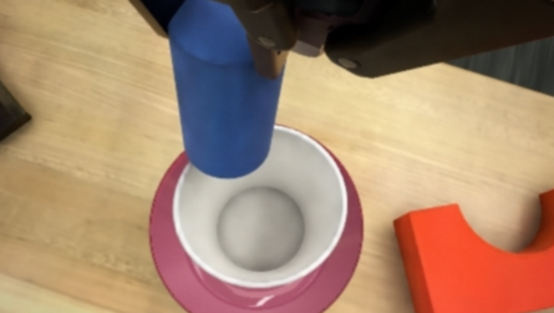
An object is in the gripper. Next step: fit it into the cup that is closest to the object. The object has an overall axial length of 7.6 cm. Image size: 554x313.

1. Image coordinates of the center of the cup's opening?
(260, 201)
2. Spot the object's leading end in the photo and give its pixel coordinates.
(227, 141)
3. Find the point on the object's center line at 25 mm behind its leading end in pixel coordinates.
(229, 110)
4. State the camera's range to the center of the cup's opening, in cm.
20.5 cm
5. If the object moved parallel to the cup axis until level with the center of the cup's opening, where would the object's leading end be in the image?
(228, 146)
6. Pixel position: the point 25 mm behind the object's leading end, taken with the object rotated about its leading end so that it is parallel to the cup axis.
(223, 121)
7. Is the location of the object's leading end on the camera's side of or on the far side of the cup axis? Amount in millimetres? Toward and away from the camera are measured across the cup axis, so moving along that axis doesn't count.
28.9 mm to the far side
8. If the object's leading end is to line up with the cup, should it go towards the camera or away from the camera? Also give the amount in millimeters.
28.9 mm towards
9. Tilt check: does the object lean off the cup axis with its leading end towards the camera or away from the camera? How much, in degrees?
11 degrees towards
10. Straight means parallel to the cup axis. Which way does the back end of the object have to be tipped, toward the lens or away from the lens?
Toward the lens
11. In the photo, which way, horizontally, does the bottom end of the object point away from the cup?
Left
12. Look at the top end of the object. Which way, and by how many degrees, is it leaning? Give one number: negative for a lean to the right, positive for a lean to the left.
-7°
